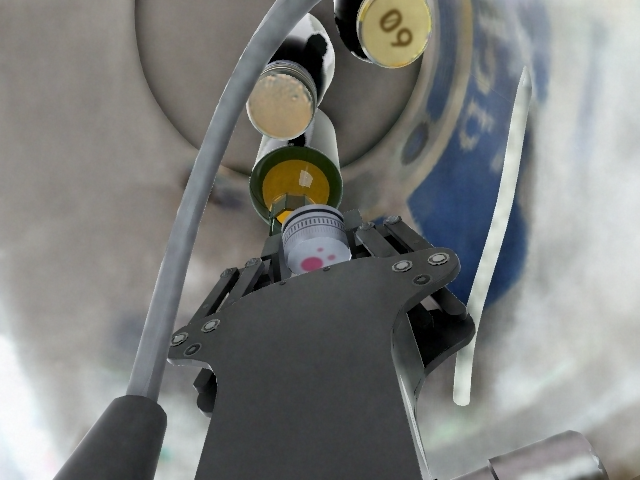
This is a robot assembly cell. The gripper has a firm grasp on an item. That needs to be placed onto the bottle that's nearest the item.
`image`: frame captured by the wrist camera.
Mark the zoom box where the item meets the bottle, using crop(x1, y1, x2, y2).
crop(220, 110, 390, 280)
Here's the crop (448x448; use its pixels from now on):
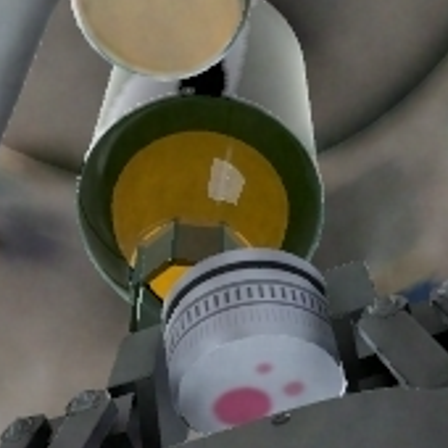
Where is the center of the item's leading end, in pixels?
(247, 311)
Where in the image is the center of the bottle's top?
(193, 314)
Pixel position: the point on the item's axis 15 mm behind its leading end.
(258, 376)
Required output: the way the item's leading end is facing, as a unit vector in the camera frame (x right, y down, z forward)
[-0.13, -0.72, 0.68]
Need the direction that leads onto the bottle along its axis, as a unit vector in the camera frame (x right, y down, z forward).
[0.00, -0.57, 0.82]
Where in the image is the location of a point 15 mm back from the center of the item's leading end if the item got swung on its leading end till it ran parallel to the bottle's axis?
(246, 363)
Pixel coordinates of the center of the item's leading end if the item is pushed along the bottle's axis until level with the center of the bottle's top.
(247, 299)
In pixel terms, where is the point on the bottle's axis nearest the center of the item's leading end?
(191, 327)
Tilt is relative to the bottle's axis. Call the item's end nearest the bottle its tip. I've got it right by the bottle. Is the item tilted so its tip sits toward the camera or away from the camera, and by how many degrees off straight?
Tip toward the camera, 11°
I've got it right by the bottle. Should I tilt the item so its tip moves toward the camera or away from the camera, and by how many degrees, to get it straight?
Tip away from the camera, 11°
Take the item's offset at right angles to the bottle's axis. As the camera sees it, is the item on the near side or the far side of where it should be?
the near side
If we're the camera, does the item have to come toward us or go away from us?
away from us
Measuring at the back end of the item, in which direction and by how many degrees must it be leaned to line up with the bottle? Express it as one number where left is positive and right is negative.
+8°
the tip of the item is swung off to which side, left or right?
left
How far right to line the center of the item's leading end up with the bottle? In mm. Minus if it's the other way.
-9.3
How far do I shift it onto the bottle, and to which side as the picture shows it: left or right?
9.3 mm to the left
